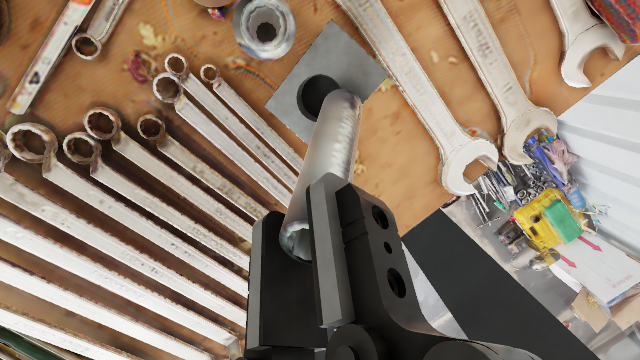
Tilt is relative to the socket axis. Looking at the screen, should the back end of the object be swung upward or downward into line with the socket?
upward
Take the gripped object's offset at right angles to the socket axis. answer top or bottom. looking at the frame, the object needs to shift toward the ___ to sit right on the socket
top
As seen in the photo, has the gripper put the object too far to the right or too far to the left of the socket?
It has put it too far to the right.
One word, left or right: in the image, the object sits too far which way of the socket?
right
